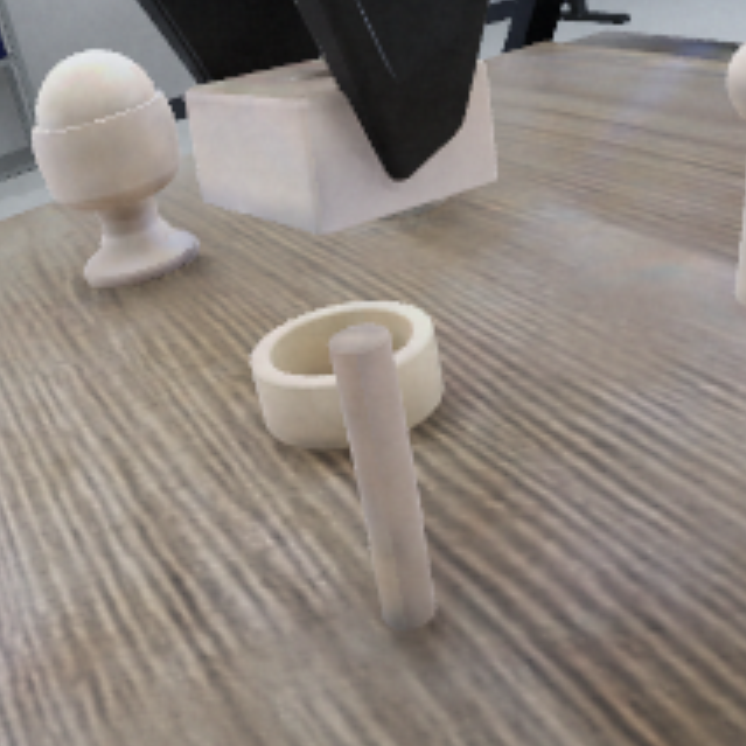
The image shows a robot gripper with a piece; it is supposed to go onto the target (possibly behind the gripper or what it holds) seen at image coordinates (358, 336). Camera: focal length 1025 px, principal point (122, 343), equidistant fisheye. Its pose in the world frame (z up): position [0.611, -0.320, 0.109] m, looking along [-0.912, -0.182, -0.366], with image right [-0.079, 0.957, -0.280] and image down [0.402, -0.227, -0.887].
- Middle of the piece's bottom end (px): (344, 190)
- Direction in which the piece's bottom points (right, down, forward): [0.18, 0.92, 0.35]
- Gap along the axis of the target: 2.05 cm
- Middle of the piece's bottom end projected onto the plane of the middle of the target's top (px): (375, 330)
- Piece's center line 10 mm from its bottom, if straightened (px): (327, 117)
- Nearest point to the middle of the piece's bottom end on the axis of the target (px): (327, 195)

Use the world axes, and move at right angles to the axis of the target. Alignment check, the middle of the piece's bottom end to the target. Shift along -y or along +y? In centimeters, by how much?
0.24 cm -y

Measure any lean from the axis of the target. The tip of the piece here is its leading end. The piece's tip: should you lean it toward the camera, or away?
away

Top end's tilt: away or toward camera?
away

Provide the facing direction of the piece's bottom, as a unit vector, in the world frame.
[0.04, -0.10, -0.99]

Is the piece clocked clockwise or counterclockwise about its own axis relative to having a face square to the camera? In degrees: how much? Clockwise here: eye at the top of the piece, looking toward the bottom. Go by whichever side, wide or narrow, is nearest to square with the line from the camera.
35.2 degrees counterclockwise

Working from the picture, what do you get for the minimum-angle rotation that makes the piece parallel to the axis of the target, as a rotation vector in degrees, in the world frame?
[5, 2, 0]

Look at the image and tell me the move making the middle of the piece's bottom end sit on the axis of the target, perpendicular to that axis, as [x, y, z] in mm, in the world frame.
[0.6, -2.4, 0.0]

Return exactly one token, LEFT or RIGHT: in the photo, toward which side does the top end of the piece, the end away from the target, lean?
RIGHT
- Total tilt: 5.9 degrees
